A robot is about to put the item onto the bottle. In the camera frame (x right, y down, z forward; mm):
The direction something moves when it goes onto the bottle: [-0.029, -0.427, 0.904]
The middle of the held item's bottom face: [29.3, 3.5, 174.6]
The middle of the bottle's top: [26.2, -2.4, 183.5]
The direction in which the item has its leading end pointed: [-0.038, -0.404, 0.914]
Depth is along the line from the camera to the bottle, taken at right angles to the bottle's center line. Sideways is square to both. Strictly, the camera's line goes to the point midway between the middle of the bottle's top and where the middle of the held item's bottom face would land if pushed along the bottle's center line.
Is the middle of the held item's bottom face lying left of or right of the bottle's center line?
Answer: Right

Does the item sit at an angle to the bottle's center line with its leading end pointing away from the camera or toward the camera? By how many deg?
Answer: Away, 1.1 degrees

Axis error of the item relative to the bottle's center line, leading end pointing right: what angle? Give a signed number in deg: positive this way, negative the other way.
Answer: -1.1

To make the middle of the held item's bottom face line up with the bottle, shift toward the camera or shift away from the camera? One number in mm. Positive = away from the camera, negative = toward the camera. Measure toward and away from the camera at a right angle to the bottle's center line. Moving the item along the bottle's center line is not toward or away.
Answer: -2.5
